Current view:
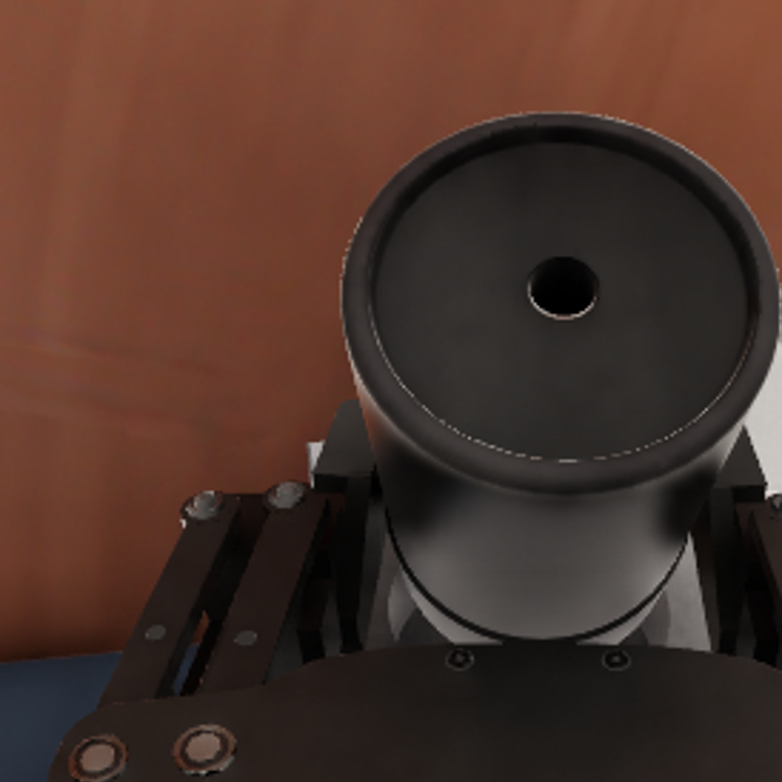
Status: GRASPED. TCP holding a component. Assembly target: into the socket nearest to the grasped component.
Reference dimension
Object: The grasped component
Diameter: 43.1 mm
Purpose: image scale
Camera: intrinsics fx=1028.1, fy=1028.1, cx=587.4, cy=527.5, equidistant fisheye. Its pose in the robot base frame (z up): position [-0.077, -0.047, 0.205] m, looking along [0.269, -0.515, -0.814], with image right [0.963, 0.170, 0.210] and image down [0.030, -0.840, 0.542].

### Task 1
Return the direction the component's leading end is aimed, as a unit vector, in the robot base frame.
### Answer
[0.19, -0.76, -0.62]
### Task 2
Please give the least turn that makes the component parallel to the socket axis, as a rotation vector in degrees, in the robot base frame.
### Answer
[-26, -2, -5]
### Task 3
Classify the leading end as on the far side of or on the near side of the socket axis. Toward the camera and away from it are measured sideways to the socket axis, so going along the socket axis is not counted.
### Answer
Far side
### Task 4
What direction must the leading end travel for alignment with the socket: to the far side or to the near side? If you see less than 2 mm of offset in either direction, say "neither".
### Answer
Near side
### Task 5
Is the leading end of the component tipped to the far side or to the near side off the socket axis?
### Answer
Far side
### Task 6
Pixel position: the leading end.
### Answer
(535, 532)
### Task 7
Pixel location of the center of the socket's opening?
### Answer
(530, 603)
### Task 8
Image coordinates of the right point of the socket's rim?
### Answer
(670, 616)
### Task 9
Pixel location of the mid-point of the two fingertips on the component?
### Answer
(540, 453)
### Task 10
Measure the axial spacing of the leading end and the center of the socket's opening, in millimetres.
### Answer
9.3
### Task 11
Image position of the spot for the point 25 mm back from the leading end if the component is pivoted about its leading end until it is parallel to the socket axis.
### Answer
(547, 407)
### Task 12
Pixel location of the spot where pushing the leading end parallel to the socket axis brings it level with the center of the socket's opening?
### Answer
(531, 571)
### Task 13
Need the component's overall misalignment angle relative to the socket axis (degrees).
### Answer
26.3
